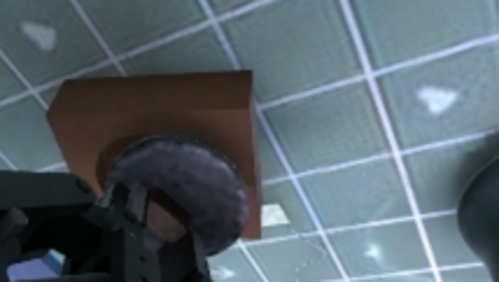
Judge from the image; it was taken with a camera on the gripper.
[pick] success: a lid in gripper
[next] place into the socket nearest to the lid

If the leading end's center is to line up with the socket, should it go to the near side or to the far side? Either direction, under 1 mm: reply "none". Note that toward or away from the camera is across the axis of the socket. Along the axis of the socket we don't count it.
far side

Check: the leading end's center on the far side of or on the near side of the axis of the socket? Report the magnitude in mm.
near side, 18.6 mm

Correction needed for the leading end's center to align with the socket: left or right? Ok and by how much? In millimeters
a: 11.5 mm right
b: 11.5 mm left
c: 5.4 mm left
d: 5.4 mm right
b

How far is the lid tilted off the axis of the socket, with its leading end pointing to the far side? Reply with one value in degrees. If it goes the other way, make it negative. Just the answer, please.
12.5

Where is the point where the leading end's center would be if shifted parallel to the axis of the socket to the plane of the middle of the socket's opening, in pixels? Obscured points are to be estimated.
[186, 160]

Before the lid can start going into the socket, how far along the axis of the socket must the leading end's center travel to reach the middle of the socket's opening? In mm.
15.4 mm

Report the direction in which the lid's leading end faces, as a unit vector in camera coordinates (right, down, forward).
[0.25, -0.48, 0.84]

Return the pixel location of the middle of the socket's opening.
[156, 181]

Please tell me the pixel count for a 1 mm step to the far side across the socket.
1.4

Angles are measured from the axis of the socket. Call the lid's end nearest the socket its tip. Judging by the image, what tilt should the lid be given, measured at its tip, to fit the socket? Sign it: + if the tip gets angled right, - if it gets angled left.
-5.9°

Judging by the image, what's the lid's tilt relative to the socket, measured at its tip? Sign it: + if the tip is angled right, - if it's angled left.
5.9°

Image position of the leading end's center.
[181, 185]
